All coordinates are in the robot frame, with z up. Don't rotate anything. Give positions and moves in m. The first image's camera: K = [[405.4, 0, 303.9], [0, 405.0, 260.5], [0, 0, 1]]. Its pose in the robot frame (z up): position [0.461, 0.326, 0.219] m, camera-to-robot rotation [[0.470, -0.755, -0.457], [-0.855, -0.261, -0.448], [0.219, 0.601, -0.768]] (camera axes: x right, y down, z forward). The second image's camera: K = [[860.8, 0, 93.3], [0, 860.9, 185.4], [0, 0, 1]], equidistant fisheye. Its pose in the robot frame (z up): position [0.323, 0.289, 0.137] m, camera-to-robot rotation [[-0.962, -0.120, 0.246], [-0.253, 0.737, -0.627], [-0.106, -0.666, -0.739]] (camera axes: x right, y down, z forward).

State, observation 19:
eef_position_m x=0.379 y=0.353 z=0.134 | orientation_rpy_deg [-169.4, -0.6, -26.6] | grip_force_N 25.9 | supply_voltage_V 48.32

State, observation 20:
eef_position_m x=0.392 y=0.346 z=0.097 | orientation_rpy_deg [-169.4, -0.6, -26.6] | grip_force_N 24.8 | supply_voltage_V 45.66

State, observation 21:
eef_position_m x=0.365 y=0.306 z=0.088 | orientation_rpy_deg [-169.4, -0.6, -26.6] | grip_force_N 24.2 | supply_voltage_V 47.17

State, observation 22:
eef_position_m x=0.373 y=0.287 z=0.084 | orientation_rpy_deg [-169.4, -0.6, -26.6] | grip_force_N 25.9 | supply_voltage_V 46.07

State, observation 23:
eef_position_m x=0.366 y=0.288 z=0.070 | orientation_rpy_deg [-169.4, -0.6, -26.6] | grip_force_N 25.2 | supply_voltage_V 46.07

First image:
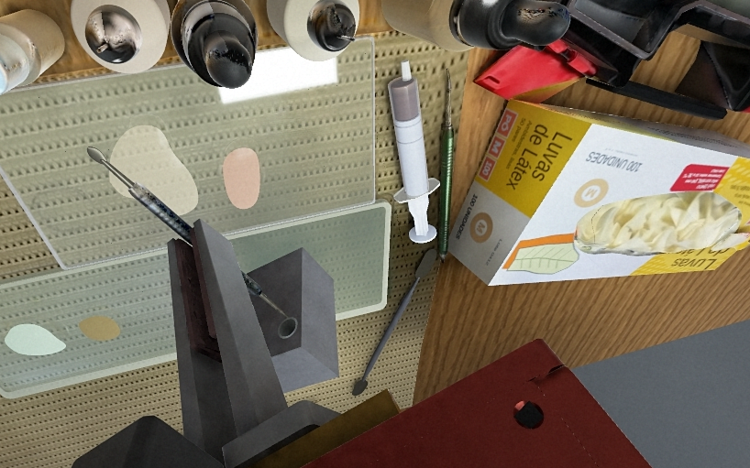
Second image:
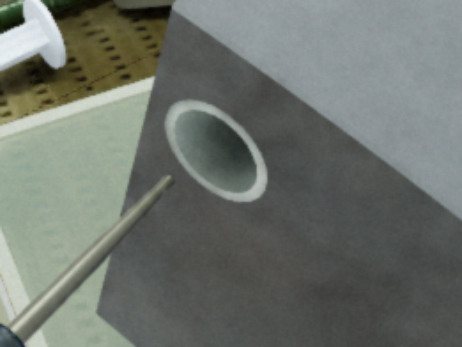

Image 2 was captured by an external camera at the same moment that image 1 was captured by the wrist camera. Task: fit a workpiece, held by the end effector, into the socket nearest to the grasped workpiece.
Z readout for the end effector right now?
0.070 m

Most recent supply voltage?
46.07 V

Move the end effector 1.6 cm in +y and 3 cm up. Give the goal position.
x=0.366 y=0.304 z=0.100

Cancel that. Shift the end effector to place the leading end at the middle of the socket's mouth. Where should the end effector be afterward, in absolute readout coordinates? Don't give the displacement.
x=0.362 y=0.287 z=0.073
